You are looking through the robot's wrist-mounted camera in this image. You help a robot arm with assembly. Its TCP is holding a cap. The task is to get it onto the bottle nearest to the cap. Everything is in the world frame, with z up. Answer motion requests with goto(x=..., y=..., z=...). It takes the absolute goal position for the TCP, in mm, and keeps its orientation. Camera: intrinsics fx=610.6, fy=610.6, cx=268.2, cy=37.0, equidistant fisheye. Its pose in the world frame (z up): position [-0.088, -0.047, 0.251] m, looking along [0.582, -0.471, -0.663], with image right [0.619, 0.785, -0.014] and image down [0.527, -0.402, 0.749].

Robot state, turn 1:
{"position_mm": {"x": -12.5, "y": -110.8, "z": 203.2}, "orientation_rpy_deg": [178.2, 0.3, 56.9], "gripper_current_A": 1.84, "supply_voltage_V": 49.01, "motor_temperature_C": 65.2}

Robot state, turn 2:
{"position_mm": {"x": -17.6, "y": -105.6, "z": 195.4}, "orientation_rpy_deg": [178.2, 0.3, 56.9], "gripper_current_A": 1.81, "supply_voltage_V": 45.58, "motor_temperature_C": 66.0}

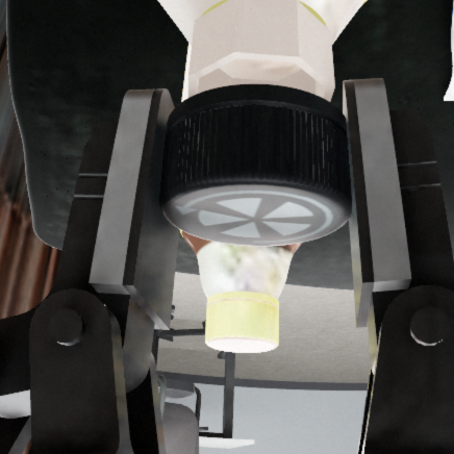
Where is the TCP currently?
{"x": -17.6, "y": -105.6, "z": 195.4}
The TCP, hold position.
goto(x=-17.6, y=-105.6, z=195.4)
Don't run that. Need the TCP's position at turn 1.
{"x": -12.5, "y": -110.8, "z": 203.2}
